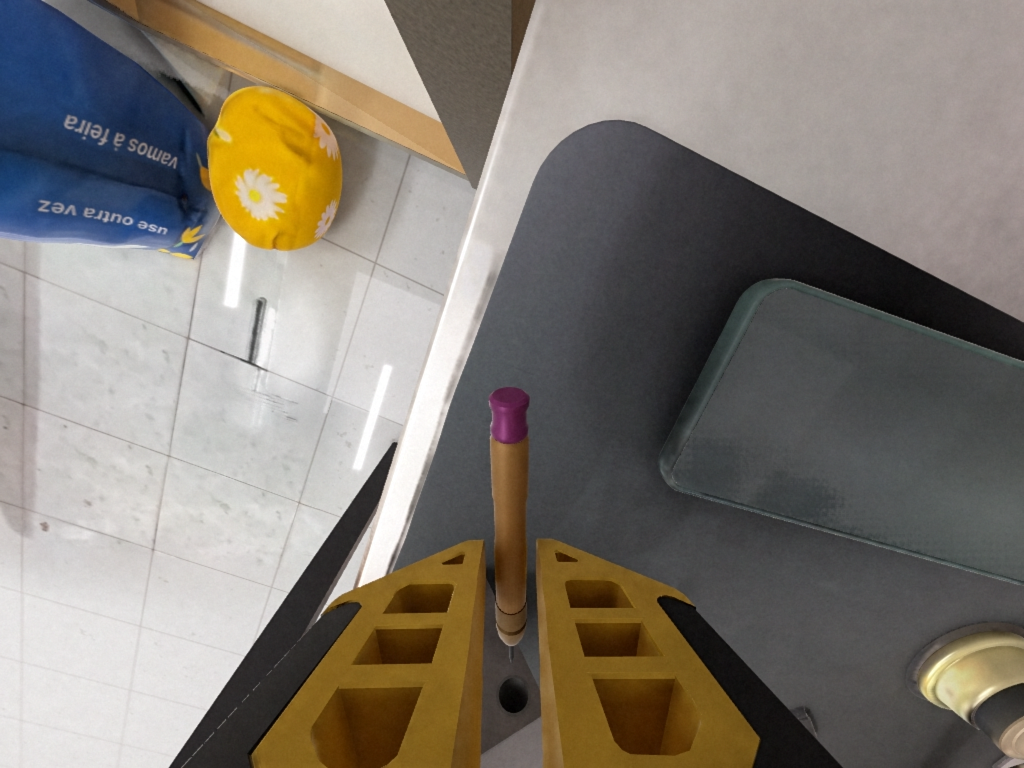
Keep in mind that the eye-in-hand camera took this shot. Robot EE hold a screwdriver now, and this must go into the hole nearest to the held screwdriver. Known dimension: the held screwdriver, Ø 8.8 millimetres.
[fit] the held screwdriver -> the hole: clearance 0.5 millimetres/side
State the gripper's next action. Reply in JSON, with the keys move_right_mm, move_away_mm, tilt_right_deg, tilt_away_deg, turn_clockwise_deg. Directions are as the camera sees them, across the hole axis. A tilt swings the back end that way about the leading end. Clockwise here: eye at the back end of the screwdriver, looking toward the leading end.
{"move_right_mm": 0.5, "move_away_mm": -0.6, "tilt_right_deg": 0, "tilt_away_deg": 8, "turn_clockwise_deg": 0}
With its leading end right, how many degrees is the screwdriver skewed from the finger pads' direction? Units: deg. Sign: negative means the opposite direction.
0
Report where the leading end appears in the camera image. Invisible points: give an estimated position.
(511, 662)
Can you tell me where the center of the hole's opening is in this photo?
(513, 694)
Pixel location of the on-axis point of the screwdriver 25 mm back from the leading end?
(511, 615)
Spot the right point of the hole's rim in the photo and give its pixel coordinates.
(528, 694)
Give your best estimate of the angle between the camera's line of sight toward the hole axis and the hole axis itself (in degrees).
29
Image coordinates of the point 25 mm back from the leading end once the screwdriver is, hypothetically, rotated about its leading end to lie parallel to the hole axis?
(510, 603)
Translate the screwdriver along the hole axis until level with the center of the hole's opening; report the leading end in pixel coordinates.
(512, 692)
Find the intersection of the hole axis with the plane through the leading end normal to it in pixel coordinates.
(513, 664)
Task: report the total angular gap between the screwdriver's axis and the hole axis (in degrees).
8
